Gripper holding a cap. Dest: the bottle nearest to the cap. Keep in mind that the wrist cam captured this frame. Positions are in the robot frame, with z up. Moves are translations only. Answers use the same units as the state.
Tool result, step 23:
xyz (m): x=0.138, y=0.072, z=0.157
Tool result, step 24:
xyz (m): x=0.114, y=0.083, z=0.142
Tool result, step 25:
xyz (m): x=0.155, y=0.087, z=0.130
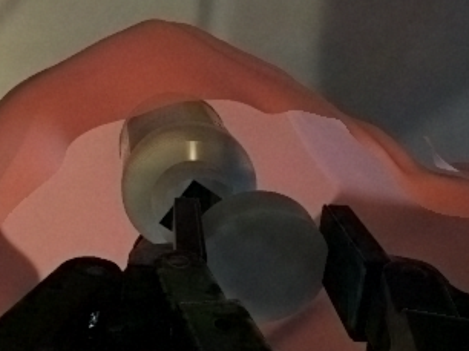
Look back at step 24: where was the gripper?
x=0.114, y=0.083, z=0.142
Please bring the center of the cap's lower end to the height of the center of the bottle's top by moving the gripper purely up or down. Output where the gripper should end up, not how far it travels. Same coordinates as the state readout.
x=0.155, y=0.087, z=0.096
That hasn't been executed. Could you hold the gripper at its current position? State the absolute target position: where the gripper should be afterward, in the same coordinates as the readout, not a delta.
x=0.155, y=0.087, z=0.130
